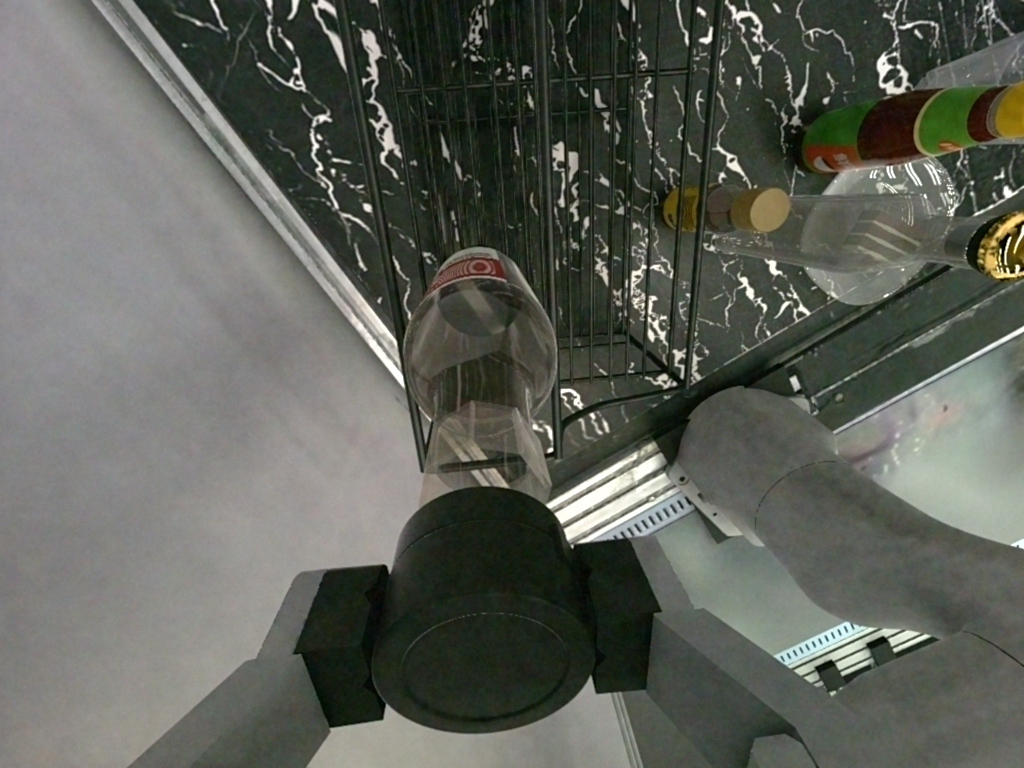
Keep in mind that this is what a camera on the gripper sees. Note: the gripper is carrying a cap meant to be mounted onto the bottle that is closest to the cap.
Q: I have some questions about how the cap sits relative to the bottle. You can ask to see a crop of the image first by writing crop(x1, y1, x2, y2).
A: crop(320, 400, 660, 740)
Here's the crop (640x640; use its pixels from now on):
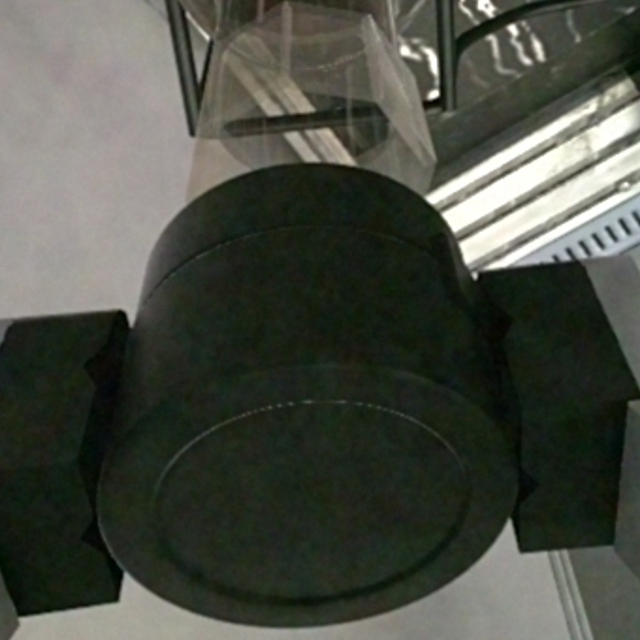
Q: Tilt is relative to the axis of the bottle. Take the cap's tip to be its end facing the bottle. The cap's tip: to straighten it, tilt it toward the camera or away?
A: Away, by 2°.
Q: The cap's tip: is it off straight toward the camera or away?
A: Toward, by 2°.
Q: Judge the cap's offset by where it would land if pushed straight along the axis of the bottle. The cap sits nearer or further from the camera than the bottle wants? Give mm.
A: Further, 5 mm.
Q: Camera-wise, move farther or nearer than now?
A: Nearer
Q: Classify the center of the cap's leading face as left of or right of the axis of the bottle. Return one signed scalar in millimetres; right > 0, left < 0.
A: -1
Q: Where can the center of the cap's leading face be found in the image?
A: (306, 287)
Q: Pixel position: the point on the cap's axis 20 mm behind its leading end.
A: (311, 474)
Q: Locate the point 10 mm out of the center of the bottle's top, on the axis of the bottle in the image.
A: (311, 247)
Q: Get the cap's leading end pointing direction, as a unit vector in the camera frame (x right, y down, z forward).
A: [-0.08, -0.42, 0.90]
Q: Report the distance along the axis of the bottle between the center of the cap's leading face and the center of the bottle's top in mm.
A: 11 mm
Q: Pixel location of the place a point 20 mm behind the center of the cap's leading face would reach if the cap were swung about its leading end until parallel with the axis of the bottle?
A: (309, 467)
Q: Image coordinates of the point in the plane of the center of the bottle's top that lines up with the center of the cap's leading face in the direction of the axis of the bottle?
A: (305, 219)
